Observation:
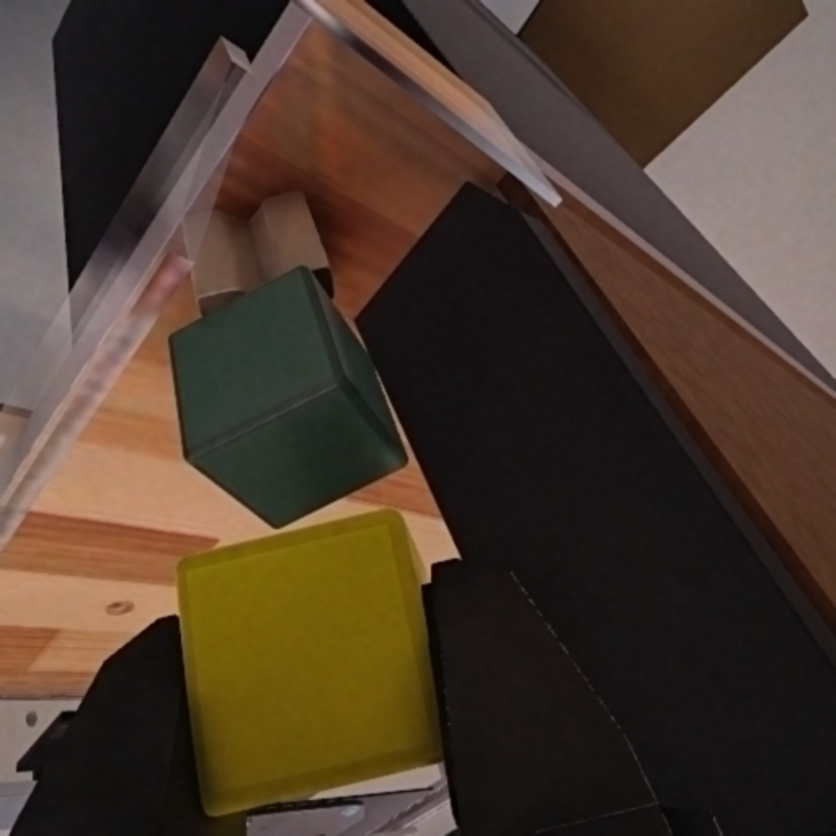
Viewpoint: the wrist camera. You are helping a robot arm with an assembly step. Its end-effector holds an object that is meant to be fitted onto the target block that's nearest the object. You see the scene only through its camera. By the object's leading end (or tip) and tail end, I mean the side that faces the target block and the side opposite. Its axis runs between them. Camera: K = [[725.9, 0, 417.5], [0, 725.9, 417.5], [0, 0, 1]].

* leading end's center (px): (330, 564)
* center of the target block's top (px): (306, 464)
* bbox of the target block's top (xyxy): [179, 377, 413, 535]
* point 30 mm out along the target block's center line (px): (349, 626)
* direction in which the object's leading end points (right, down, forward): [-0.22, -0.91, 0.34]
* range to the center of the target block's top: 12.5 cm
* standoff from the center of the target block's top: 17.3 mm
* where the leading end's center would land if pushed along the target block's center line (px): (307, 478)
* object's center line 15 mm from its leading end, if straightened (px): (353, 652)

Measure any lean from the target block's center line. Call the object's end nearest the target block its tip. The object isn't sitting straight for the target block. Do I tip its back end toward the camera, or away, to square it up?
Toward

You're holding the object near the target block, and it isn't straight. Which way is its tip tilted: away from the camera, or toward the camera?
toward

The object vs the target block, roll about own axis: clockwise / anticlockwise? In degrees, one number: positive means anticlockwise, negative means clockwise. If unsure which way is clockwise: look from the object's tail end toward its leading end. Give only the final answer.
-12

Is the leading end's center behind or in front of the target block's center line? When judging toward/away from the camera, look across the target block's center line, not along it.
behind

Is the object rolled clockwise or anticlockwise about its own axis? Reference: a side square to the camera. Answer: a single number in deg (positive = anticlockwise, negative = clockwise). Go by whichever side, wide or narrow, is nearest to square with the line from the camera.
9

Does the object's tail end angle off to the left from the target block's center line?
yes

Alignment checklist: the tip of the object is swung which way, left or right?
right
